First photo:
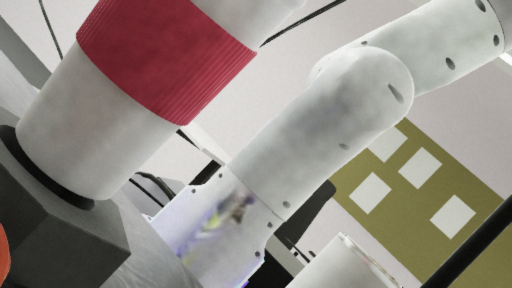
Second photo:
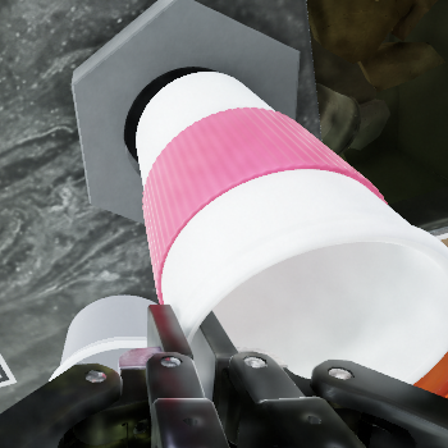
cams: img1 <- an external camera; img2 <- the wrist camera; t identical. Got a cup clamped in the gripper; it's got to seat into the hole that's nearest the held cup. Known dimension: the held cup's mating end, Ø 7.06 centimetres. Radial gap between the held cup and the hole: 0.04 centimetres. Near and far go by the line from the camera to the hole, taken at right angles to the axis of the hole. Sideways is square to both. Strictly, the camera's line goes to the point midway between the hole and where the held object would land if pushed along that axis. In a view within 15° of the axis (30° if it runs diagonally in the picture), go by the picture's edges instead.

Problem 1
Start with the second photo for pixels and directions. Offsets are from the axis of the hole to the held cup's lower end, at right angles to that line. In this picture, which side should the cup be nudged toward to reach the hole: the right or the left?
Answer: It should be nudged toward the left.
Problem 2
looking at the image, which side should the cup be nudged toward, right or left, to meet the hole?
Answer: left
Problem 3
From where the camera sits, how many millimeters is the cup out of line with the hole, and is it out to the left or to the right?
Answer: 5 mm, to the right
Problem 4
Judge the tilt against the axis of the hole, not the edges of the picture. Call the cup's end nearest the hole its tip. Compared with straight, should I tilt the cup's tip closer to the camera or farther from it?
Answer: Farther from the camera.
